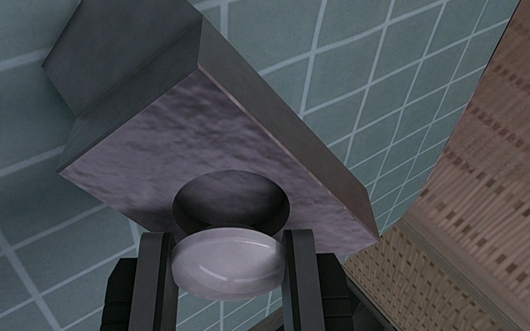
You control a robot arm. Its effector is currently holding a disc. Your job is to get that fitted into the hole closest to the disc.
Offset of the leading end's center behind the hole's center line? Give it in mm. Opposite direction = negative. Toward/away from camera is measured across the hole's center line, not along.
6
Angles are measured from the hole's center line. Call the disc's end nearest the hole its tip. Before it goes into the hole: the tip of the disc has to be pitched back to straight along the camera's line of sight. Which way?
Away from the lens
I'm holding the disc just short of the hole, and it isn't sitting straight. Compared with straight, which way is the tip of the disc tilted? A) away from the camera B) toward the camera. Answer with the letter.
B
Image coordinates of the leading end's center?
x=229, y=245
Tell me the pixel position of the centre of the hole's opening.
x=231, y=211
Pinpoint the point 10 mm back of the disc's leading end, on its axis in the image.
x=228, y=279
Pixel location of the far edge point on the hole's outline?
x=231, y=247
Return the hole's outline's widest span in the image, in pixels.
117 px
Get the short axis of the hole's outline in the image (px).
77 px
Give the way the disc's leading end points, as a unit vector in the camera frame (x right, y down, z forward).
[-0.04, -0.72, 0.69]
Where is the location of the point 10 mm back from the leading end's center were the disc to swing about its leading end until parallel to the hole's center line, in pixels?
x=228, y=278
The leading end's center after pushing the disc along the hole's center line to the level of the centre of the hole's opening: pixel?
x=229, y=226
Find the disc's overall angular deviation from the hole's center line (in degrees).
3°
